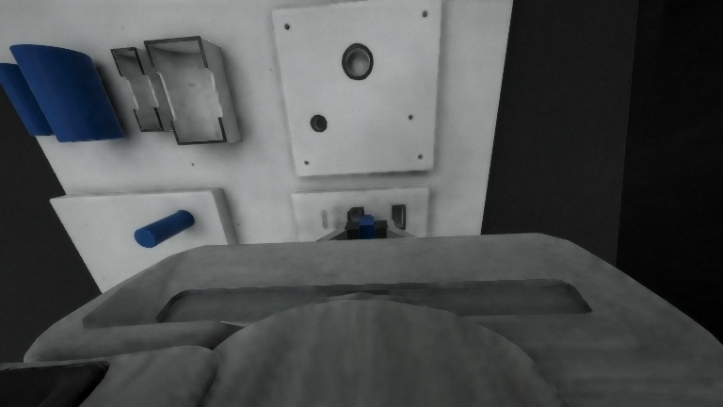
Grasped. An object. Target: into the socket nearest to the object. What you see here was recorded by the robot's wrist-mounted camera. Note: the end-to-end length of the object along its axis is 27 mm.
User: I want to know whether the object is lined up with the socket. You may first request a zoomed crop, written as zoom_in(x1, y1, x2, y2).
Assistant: zoom_in(320, 180, 420, 280)
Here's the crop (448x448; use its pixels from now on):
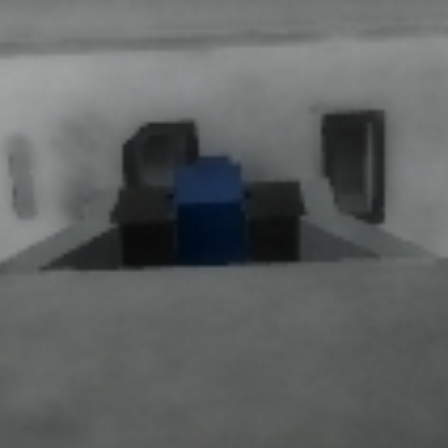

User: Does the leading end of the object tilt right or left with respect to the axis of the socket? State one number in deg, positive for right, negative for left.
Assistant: -0.6

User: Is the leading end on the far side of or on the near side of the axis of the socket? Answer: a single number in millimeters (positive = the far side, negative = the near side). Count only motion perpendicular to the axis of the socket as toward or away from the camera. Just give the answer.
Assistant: 1

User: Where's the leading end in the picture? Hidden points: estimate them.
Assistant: (212, 196)

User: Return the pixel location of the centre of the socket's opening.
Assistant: (162, 177)

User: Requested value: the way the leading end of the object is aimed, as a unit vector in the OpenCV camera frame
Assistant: [0.03, -0.31, 0.95]

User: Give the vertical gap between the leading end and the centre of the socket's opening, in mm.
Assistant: 4

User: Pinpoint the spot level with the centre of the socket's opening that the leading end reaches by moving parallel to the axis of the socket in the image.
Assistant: (212, 188)

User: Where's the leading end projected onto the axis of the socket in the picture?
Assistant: (161, 185)

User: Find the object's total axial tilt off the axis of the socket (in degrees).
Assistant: 1.8
